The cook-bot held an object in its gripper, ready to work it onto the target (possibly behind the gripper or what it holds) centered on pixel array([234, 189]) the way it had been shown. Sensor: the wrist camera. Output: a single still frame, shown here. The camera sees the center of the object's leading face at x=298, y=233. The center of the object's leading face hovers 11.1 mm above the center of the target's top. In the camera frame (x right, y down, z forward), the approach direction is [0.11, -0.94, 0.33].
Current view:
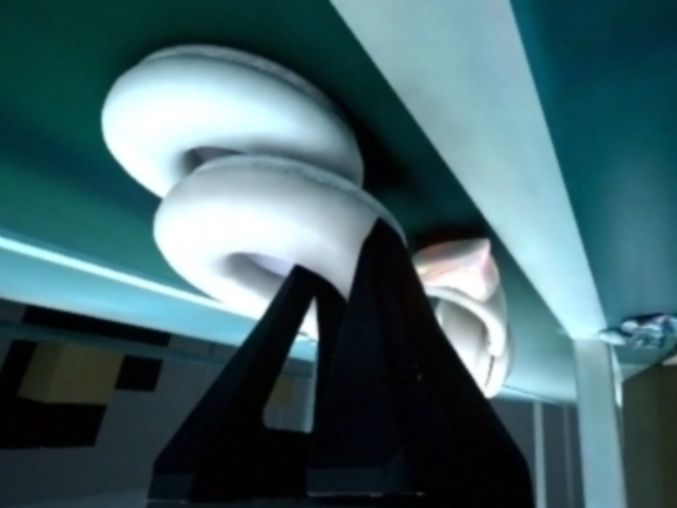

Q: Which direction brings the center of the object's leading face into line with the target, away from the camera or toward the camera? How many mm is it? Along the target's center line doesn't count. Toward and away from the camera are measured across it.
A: toward, 2.0 mm

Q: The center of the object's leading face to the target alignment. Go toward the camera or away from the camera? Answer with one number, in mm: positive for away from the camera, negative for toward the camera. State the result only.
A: -2.0

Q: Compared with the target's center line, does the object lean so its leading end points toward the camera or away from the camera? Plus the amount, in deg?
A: away, 7 degrees

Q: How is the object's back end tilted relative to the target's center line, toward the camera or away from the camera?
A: toward

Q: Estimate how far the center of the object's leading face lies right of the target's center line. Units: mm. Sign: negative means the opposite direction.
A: 27.6

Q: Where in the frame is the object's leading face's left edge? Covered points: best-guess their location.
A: x=186, y=193

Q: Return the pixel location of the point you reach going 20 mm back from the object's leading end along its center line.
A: x=283, y=276

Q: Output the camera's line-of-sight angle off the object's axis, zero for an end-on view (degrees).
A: 61 degrees

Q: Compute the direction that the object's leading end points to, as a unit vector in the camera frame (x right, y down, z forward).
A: [0.20, -0.86, 0.47]

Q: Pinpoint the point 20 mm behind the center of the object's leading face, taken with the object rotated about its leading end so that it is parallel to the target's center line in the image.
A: x=289, y=280

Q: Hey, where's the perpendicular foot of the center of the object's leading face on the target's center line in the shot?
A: x=227, y=215

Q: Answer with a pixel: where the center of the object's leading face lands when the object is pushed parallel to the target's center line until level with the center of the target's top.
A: x=302, y=209
